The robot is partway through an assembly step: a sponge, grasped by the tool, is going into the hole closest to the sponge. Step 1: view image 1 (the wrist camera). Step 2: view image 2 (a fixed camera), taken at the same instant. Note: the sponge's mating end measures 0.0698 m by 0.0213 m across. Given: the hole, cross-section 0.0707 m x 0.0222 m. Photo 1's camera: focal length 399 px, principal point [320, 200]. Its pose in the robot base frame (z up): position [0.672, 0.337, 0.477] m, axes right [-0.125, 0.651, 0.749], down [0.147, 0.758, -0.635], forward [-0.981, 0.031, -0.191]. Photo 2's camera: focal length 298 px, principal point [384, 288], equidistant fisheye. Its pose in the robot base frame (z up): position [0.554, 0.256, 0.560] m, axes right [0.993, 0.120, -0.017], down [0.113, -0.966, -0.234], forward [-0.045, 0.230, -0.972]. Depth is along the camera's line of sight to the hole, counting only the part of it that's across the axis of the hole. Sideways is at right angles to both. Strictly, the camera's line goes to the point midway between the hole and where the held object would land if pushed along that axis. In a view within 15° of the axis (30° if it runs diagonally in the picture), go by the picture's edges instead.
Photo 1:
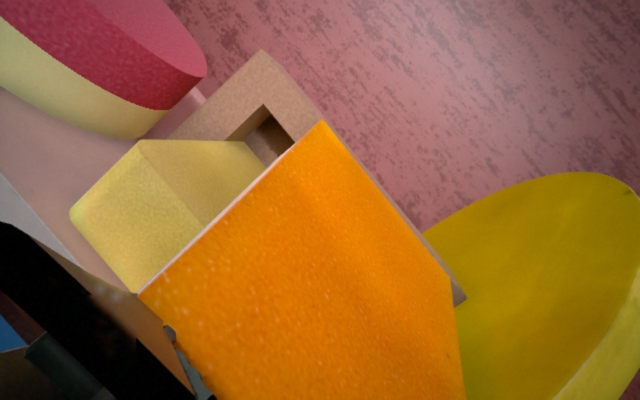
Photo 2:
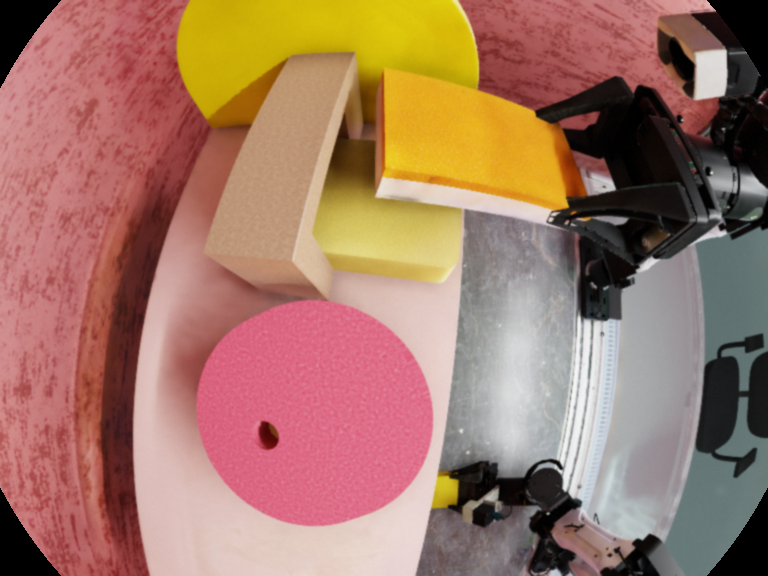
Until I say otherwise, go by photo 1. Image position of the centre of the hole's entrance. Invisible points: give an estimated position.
[300, 191]
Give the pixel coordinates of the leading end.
[364, 217]
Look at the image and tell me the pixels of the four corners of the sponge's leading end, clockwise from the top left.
[276, 157], [322, 118], [451, 276], [401, 303]
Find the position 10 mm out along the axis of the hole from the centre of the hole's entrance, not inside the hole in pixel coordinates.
[295, 194]
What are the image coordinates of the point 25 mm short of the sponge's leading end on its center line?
[353, 255]
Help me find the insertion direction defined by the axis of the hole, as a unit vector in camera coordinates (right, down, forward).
[0.12, -0.15, 0.98]
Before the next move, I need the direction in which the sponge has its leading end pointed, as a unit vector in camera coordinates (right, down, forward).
[0.22, -0.39, 0.90]
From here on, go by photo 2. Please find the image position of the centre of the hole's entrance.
[333, 176]
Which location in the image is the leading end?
[379, 124]
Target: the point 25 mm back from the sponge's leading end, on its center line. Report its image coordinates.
[430, 133]
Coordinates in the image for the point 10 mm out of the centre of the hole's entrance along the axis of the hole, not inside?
[353, 177]
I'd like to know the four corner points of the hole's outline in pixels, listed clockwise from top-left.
[344, 110], [349, 138], [323, 253], [311, 233]
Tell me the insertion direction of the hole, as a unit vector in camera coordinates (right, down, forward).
[-0.99, -0.11, 0.04]
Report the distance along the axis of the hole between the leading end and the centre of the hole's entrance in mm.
19.6 mm
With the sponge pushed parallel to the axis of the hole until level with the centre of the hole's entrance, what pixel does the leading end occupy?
[337, 122]
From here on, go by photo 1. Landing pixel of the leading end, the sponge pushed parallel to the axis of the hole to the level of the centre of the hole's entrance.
[365, 208]
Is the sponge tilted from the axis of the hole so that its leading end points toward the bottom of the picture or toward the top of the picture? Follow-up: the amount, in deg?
Up, 14°
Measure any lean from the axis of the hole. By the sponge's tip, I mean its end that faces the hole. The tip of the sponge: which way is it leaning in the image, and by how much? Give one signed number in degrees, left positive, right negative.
-6°
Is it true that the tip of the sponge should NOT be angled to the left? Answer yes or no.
no
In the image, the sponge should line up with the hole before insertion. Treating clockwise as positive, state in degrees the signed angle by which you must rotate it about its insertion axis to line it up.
-2°
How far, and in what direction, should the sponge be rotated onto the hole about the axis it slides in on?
2 degrees counterclockwise
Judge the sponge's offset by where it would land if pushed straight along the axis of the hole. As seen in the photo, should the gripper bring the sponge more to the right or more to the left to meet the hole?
It should bring it more to the left.
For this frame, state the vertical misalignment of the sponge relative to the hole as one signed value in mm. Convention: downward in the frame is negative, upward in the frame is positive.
-6.2 mm
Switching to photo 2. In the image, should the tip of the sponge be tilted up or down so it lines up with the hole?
down
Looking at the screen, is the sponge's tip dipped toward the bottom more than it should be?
No
